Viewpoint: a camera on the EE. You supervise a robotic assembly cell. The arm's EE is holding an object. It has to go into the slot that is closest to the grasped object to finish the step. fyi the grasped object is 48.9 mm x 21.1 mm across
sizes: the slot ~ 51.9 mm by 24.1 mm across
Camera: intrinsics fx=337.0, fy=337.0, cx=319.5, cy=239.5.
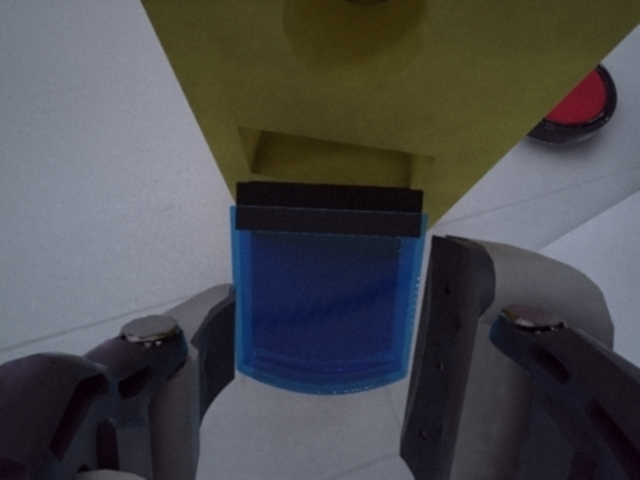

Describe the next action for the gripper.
Tilt the object's tail end 6.4 degrees left and 23.1 degrees to the near side, pivoting on its leading end. Move the object 3.2 mm to the far side. Then slide it straight in.
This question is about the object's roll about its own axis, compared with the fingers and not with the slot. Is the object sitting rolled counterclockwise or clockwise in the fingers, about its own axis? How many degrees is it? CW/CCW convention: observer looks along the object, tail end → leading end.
counterclockwise, 0.3 degrees
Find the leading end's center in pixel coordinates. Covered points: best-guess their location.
(329, 186)
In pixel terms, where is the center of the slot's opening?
(332, 166)
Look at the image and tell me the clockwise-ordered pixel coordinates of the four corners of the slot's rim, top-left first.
(236, 125), (437, 157), (409, 198), (250, 173)
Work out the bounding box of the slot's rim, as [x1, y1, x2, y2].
[236, 125, 437, 198]
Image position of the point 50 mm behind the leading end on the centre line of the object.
(321, 363)
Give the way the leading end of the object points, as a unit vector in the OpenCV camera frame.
[0.04, -1.00, -0.08]
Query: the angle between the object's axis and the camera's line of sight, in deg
85.4 degrees
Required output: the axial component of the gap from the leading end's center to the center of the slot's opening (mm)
8.3 mm
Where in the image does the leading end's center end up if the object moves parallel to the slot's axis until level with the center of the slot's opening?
(333, 160)
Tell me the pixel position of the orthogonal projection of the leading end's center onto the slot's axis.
(328, 191)
